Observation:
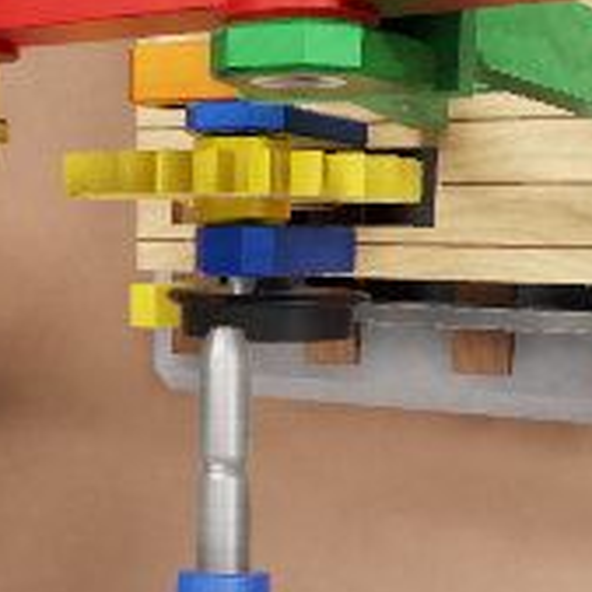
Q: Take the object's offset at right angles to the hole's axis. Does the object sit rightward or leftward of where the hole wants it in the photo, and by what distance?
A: Leftward, 8.8 mm

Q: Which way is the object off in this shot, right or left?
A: It's off to the left.

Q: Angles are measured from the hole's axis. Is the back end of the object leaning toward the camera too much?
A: Yes

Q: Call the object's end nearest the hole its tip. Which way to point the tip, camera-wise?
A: Toward the camera.

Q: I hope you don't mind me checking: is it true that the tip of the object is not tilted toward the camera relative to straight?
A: Yes
